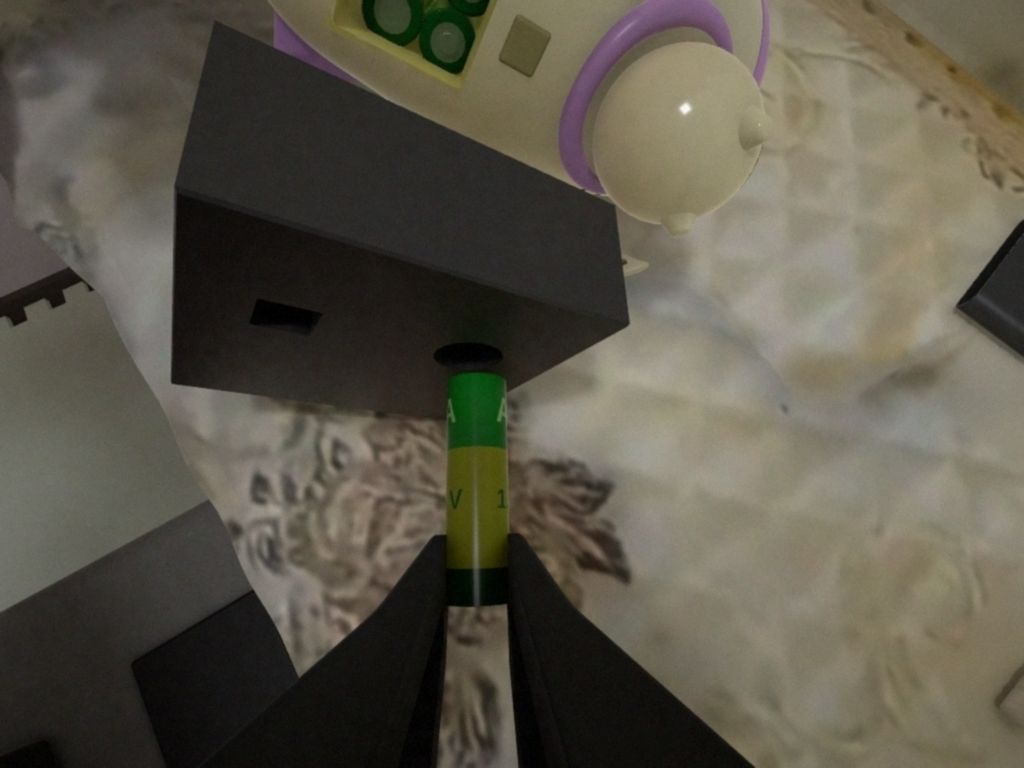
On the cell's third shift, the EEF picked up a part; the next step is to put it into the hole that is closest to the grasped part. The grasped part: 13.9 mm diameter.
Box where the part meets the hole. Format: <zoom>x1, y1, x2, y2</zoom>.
<zoom>270, 260, 600, 590</zoom>
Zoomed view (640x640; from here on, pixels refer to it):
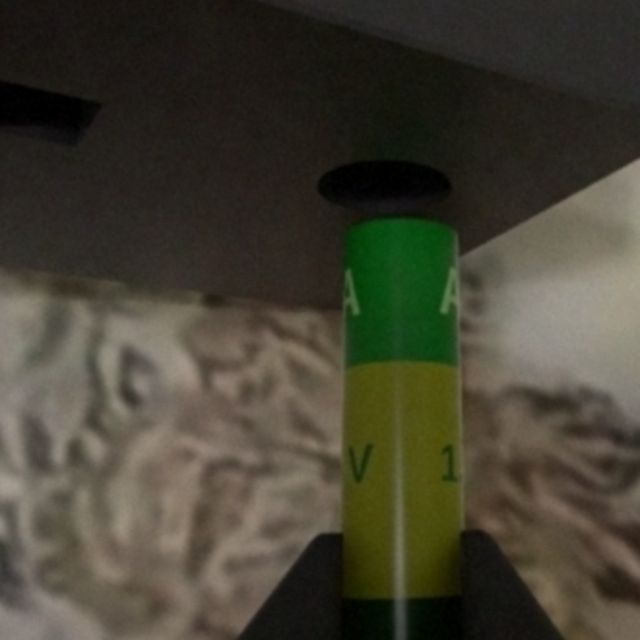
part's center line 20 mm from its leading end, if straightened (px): (402, 385)
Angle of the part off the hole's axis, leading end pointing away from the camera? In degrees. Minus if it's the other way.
-2
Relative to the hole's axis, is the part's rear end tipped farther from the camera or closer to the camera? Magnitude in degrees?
2° farther
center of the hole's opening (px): (384, 188)
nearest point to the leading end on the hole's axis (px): (384, 201)
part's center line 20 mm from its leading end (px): (401, 386)
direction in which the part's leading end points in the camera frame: [-0.02, -0.95, 0.31]
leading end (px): (401, 226)
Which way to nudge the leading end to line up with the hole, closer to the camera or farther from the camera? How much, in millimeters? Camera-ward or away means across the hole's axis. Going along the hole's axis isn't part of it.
8.1 mm closer
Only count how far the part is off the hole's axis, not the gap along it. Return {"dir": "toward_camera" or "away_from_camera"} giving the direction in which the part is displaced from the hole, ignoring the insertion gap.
{"dir": "away_from_camera"}
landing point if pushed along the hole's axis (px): (401, 213)
